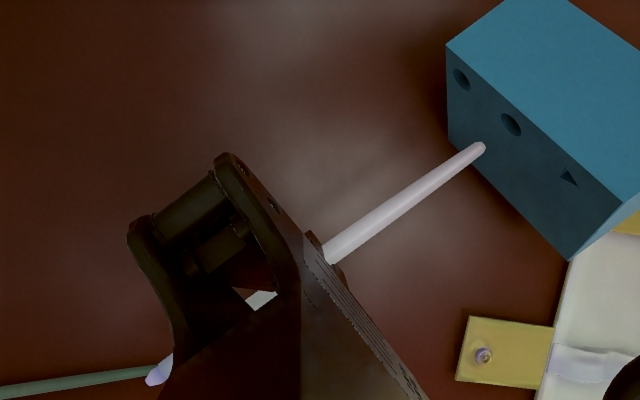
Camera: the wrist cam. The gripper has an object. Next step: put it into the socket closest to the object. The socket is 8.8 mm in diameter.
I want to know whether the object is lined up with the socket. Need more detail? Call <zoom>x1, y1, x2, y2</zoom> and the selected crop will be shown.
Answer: <zoom>380, 90, 520, 230</zoom>
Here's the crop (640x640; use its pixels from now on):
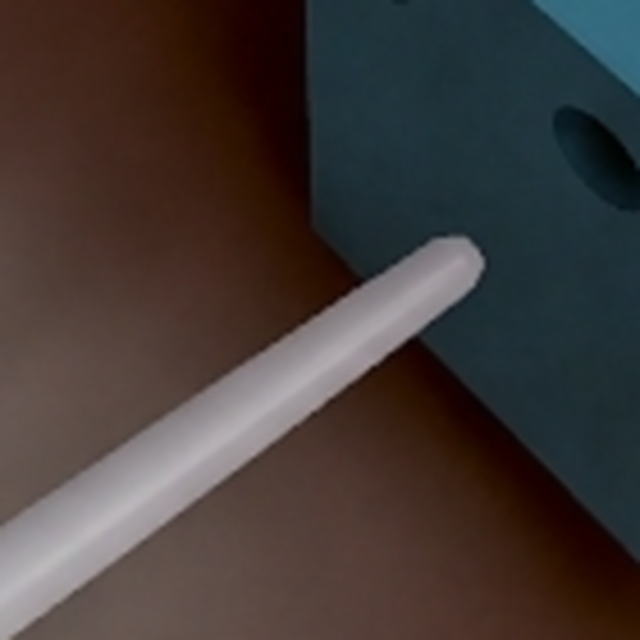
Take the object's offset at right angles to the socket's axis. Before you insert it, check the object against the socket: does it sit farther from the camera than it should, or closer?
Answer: Farther
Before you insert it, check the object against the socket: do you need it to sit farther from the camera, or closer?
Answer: Closer
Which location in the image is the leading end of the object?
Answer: (472, 250)
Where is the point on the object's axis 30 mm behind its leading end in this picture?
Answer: (129, 494)
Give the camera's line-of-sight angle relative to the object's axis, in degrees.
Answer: 77 degrees
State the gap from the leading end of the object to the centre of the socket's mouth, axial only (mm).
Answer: 8 mm
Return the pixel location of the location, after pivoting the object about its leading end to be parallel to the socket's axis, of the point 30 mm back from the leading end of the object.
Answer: (137, 497)
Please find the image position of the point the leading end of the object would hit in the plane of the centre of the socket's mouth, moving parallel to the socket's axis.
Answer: (559, 185)
